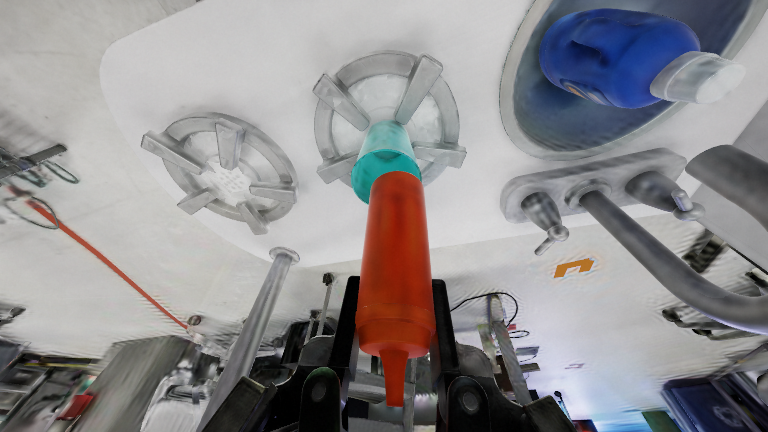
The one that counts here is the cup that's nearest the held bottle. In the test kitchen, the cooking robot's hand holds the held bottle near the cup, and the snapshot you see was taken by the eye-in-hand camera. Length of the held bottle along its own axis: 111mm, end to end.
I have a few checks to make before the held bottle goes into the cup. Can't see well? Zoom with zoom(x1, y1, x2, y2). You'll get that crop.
zoom(190, 42, 580, 432)
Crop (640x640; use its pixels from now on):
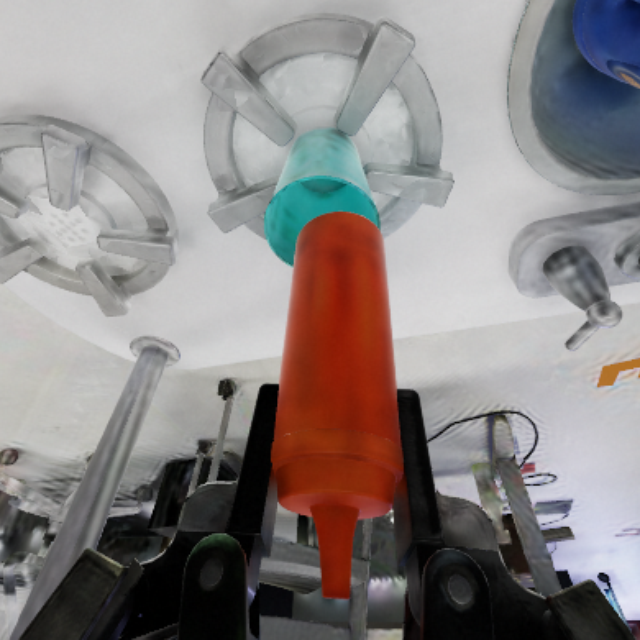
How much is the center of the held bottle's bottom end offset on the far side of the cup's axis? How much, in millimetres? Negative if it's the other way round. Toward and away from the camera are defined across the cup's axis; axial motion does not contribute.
+3.0
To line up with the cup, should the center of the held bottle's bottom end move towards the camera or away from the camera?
towards
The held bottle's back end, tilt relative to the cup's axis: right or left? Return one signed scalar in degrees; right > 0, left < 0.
-2
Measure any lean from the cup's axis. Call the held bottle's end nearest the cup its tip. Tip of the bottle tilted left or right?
Right
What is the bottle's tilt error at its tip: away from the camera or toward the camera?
The tip is off by 4° toward the camera.
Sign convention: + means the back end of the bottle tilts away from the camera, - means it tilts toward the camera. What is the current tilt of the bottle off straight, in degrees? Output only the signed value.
+4
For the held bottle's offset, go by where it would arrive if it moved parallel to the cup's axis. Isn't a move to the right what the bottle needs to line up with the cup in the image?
No
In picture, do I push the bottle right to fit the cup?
No
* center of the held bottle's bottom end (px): (340, 246)
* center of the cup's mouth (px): (321, 230)
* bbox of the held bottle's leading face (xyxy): [296, 209, 384, 277]
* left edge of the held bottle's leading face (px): (296, 245)
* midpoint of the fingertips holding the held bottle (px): (336, 401)
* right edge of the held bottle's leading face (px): (384, 247)
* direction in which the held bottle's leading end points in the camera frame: [0.05, -0.72, 0.69]
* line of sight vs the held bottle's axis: 40°
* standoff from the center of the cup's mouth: 6.9 mm
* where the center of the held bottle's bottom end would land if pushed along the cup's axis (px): (339, 236)
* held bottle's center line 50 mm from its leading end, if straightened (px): (342, 342)
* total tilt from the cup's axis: 4°
